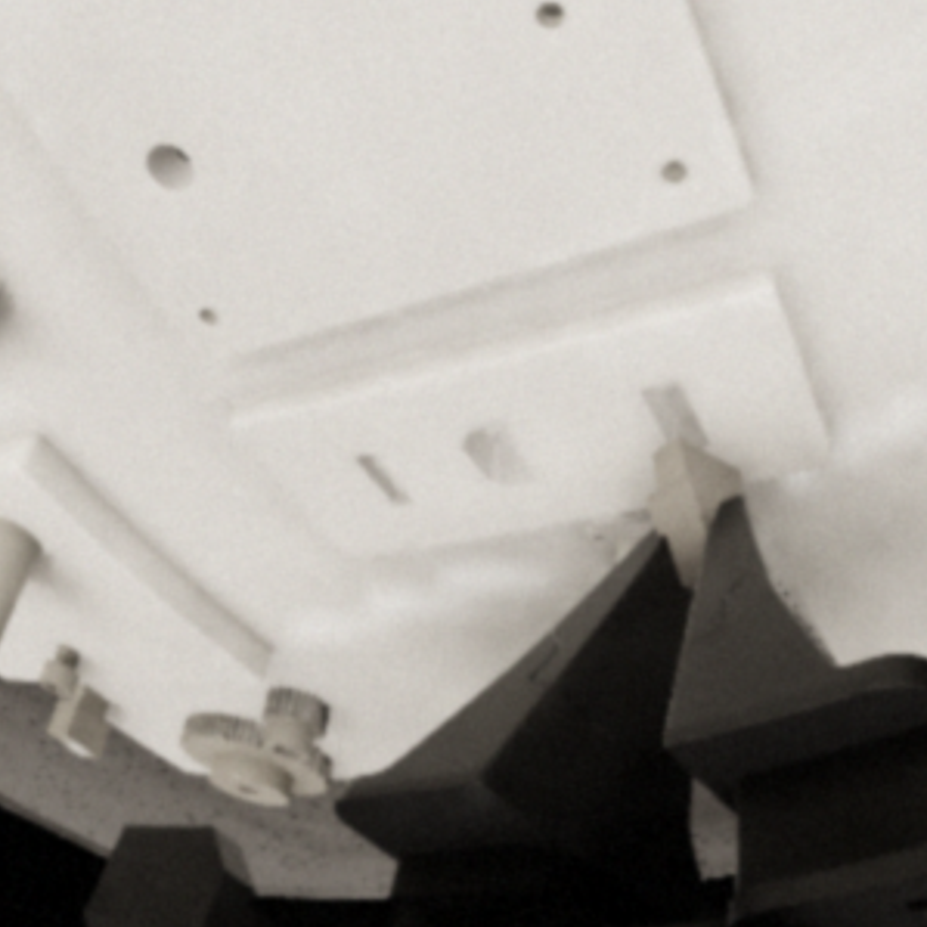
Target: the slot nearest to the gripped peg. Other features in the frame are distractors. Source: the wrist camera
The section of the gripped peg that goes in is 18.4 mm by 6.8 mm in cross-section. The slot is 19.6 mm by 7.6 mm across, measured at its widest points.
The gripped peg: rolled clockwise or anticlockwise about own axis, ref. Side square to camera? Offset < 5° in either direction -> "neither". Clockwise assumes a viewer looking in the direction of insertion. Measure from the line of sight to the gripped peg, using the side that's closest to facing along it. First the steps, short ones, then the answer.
Across its leading end, its midline runs from (684, 469) to (711, 454)
Square to the camera, that would run from (679, 464) to (715, 459)
So it's rolled about 35° anticlockwise
Answer: anticlockwise
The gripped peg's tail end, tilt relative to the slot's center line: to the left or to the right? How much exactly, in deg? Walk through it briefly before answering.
Leading end at (697, 461)
10 mm back along its center line: (704, 506)
If it were straight, that would be at (699, 503)
The difference has a component of 5.0 px to the right
At about 5.5 px/mm, that's 5.0 / 5.5 = 0.9 mm
Its tail end leans asin(0.9 / 10) = 5° that way, so its leading end points to the left
Answer: 5° right
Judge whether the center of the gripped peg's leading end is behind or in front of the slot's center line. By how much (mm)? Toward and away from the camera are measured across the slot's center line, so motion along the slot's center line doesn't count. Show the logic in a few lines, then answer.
Leading end at (697, 461), slot at (676, 420)
Gap along the axis ≈ 4.1 mm
Pushed straight in, it lands at (696, 445)
Its miss has a component of 26.2 px away from the viewer
Scale that way ≈ 3.47 px/mm
Offset = 26.2 / 3.47 = 7.6 mm
Answer: 7.6 mm behind
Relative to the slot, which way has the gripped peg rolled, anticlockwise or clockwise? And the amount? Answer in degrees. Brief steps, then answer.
Across its leading end, its midline runs from (684, 469) to (711, 454)
Matched to the slot, that would run from (680, 466) to (714, 457)
So it's rolled about 22° anticlockwise
Answer: 22° anticlockwise
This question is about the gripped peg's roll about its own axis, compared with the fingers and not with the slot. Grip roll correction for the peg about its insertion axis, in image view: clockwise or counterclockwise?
clockwise
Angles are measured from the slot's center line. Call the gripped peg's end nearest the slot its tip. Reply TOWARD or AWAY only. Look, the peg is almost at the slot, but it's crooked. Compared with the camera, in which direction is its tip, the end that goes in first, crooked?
TOWARD
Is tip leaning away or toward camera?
toward
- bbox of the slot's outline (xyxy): [638, 380, 711, 456]
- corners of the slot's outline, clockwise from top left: (638, 390), (678, 380), (711, 447), (674, 456)
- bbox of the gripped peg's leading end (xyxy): [652, 436, 740, 484]
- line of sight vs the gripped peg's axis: 58°
